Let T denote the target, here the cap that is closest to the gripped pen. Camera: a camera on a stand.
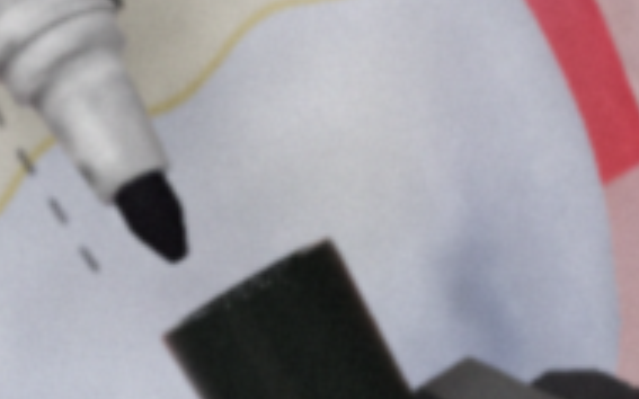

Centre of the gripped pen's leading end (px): x=180, y=259
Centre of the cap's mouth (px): x=243, y=285
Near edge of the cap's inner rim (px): x=246, y=287
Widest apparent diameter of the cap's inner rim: 154 px
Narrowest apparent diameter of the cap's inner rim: 6 px
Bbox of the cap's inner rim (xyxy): [177, 245, 309, 324]
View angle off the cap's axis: 87.9°
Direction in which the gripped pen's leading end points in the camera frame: [0.50, 0.86, -0.01]
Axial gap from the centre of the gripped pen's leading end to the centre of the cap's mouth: 4.4 mm
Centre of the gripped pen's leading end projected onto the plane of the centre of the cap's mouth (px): x=205, y=303
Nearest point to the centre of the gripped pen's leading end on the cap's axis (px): x=216, y=238

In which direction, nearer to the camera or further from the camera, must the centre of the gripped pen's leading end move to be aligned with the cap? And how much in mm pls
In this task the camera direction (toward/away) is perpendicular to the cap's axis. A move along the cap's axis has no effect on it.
Can't tell exactly from this view: probably between 22.0 mm nearer and 7.0 mm further. I'd look again from closer, or from another side.

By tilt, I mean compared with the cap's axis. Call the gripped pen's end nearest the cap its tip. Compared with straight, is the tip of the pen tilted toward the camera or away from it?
The tip is tilted 9.4° toward the camera.
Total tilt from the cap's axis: 9.4°
